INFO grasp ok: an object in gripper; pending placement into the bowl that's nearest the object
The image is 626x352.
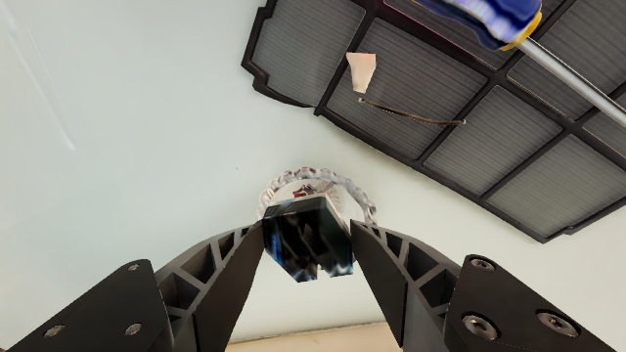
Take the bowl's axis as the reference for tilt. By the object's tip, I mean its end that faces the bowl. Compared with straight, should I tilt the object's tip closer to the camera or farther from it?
Closer to the camera.

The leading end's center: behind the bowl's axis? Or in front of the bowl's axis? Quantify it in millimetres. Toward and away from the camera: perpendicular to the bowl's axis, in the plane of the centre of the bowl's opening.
In front, 13.3 mm

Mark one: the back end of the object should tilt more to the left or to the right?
left

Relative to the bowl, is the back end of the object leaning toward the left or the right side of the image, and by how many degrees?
Toward the right side, 10 degrees
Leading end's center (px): (310, 230)
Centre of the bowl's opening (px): (314, 226)
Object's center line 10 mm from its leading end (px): (310, 241)
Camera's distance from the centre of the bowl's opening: 15.5 cm
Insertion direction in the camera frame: [0.16, -0.44, 0.89]
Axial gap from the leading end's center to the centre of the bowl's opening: 19.6 mm
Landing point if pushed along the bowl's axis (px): (315, 211)
